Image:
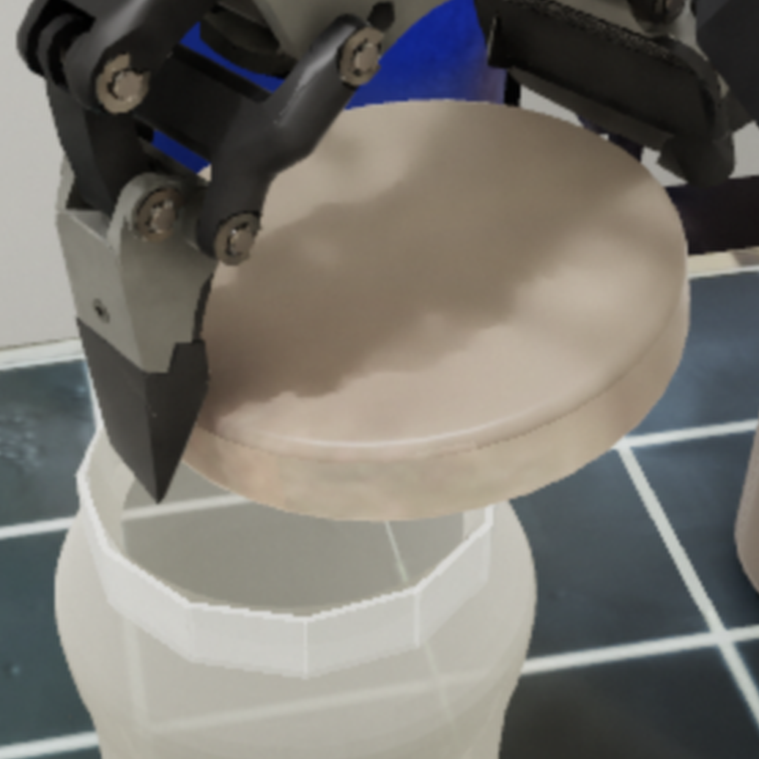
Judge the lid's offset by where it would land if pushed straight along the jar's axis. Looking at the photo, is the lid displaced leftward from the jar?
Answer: No
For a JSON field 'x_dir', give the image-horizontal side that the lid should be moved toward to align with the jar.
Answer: left
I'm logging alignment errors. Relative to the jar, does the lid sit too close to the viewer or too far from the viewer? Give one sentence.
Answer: It sits too far from the viewer.
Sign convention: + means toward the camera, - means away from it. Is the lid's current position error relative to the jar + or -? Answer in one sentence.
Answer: The error is -.
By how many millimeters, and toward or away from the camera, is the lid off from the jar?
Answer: 26 mm away from the camera.
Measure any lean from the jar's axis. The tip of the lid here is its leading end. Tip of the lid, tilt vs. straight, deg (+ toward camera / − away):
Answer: -2.4°
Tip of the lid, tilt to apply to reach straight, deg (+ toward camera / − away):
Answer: 2.4°
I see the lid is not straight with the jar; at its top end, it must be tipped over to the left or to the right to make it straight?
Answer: It must be tipped to the right.
